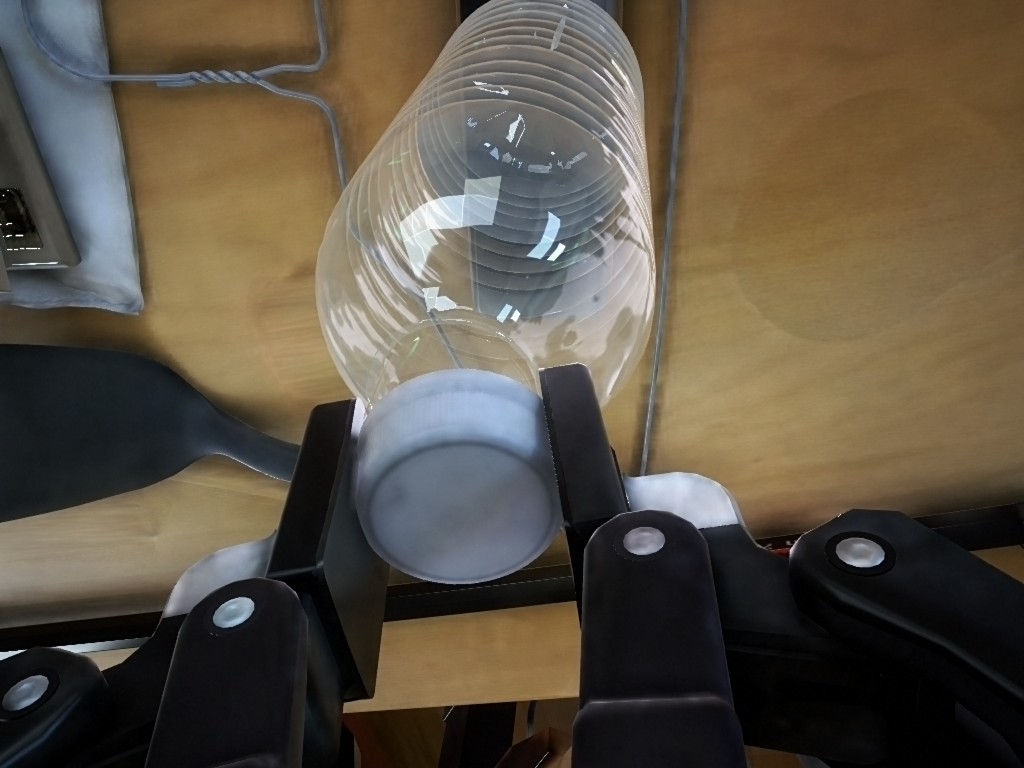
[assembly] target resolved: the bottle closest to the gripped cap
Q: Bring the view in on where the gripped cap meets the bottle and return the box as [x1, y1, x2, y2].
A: [280, 190, 620, 530]
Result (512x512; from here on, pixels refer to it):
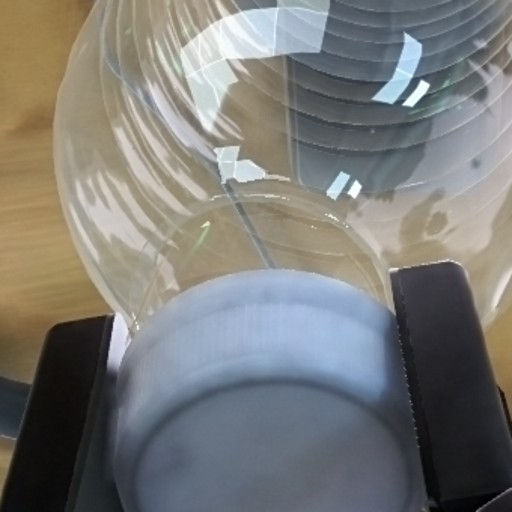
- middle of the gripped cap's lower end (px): (273, 397)
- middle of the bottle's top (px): (264, 321)
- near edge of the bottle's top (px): (293, 203)
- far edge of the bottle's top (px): (238, 426)
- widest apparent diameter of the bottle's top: 279 px
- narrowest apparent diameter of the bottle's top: 224 px
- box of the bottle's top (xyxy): [127, 199, 401, 428]
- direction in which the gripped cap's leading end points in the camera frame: [-0.06, -0.57, 0.82]
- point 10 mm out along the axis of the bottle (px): (248, 381)
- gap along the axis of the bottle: 12 mm
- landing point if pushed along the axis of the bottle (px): (291, 320)

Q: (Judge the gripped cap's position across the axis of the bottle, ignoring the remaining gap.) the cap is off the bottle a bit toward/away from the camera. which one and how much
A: toward, 1 mm

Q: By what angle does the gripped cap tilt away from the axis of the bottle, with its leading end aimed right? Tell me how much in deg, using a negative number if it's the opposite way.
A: -9.3
